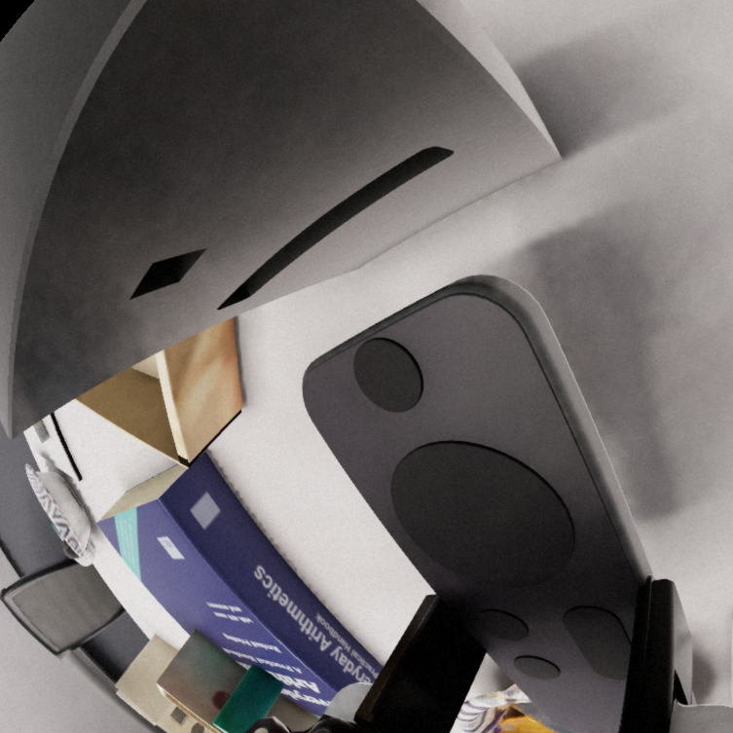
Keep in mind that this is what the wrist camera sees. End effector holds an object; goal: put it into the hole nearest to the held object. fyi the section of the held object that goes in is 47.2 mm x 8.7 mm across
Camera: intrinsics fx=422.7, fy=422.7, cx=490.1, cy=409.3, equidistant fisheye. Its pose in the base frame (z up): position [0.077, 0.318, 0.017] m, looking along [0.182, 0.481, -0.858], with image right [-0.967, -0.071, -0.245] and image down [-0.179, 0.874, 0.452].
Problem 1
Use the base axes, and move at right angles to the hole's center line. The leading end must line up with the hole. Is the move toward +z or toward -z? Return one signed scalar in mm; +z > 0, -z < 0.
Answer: 1.3
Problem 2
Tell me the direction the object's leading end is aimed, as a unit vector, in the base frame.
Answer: [0.53, -0.85, 0.00]
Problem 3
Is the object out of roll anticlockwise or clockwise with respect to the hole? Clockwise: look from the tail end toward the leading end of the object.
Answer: anticlockwise
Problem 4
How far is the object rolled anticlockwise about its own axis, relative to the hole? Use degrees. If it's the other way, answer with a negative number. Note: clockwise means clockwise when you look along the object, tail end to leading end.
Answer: 6
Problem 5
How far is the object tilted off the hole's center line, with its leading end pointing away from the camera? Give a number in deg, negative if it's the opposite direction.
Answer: 1
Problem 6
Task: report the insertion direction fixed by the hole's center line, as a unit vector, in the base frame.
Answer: [0.51, -0.86, 0.00]
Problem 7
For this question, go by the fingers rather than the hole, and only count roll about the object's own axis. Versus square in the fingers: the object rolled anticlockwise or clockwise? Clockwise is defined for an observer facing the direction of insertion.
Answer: anticlockwise
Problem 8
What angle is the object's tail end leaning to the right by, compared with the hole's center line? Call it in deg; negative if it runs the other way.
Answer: 1
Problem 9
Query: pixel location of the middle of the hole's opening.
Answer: (312, 235)
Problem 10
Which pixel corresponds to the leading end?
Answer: (377, 322)
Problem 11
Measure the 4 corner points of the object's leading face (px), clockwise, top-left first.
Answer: (294, 372), (322, 354), (465, 275), (487, 263)
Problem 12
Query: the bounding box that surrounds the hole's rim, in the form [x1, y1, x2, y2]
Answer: [221, 147, 452, 309]
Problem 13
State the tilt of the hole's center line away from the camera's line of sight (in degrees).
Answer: 77
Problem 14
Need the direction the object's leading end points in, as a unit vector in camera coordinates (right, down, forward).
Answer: [-0.45, -0.84, -0.31]
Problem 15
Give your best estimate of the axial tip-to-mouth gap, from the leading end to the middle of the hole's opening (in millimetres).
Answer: 17.0
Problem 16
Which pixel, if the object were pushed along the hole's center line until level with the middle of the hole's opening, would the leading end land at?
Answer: (327, 227)
